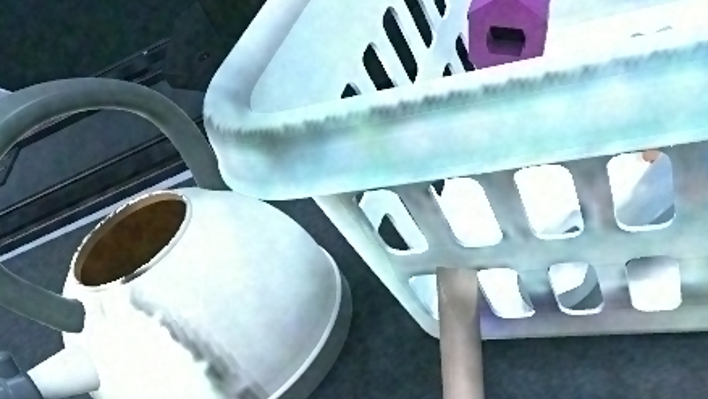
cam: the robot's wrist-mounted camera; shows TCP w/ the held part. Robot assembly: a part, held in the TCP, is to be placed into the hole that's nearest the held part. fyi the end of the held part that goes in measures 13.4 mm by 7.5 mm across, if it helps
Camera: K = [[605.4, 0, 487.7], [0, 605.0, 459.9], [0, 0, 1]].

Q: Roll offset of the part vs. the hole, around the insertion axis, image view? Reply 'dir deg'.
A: cw 12
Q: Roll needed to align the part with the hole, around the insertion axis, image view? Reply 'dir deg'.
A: ccw 12
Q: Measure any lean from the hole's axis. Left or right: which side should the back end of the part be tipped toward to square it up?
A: Left
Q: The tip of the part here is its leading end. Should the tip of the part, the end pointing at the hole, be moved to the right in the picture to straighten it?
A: Yes
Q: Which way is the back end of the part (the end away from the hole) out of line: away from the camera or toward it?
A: Away from the camera
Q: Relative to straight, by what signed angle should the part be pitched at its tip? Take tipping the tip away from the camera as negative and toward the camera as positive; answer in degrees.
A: -5°
